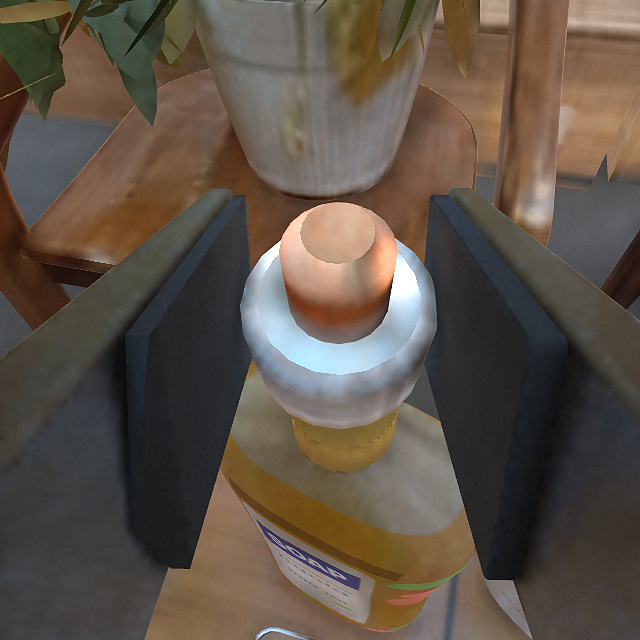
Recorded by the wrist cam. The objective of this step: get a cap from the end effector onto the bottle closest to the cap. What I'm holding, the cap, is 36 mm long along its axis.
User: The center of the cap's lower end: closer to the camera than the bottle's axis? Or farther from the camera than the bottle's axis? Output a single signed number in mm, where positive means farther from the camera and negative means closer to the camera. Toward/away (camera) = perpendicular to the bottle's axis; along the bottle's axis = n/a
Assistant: -2
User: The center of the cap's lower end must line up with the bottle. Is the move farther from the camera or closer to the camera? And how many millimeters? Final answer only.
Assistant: 2 mm farther
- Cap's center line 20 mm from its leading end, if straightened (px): x=337, y=277
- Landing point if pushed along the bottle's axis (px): x=341, y=400
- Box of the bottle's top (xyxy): [287, 346, 399, 447]
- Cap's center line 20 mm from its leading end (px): x=338, y=294
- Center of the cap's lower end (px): x=339, y=346
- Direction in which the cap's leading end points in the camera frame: [0.04, 0.44, 0.90]
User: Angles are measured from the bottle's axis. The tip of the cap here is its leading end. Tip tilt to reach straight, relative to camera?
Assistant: 9° toward the camera.
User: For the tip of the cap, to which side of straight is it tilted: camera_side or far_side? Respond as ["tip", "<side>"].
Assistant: ["tip", "far_side"]
